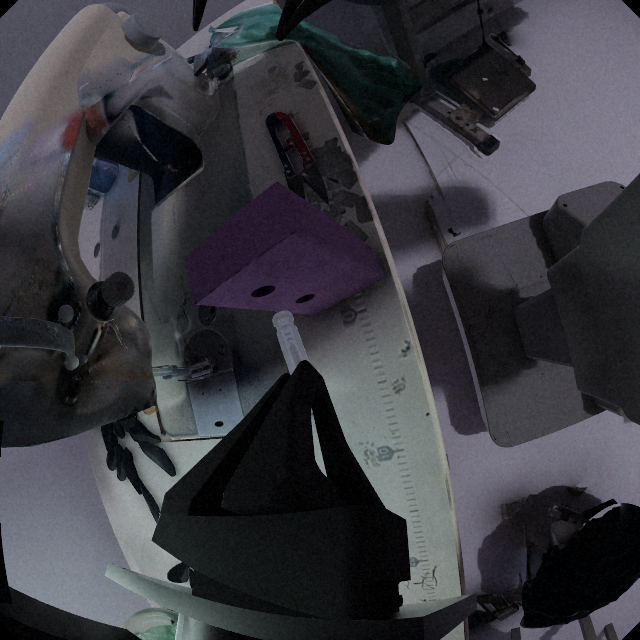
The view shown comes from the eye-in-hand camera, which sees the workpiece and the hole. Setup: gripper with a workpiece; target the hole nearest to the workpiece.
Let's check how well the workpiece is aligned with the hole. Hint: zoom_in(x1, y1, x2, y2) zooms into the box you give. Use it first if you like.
zoom_in(220, 280, 320, 380)
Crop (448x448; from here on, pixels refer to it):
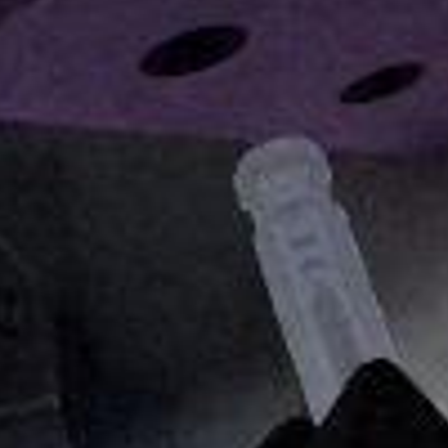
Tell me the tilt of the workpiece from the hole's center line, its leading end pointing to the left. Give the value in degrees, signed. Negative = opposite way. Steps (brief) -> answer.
Leading end at (272, 150)
20 mm back along its center line: (334, 328)
If it were straight, that would be at (335, 328)
The difference has a component of 0.7 px to the left
At about 9.78 px/mm, that's 0.7 / 9.78 = 0.1 mm
Its back end leans asin(0.1 / 20) = 0° that way
=> 0
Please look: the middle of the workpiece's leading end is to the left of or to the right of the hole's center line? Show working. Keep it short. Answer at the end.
Leading end at (272, 150), hole at (193, 52)
Gap along the axis ≈ 12.7 mm
Pushed straight in, it lands at (236, 43)
Its miss has a component of 42.9 px to the right
Scale that way ≈ 9.31 px/mm
Offset = 42.9 / 9.31 = 4.6 mm
=> Right
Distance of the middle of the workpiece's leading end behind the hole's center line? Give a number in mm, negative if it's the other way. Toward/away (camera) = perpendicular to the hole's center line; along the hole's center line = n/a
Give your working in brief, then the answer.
Leading end at (272, 150), hole at (193, 52)
Gap along the axis ≈ 12.7 mm
Pushed straight in, it lands at (236, 43)
Its miss has a component of 5.8 px away from the viewer
Scale that way ≈ 3.35 px/mm
Offset = 5.8 / 3.35 = 1.7 mm
=> 1.7
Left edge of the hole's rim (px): (139, 70)
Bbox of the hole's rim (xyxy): [139, 24, 248, 78]
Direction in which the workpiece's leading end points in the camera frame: [-0.34, -0.91, 0.22]
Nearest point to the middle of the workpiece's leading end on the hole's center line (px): (229, 160)
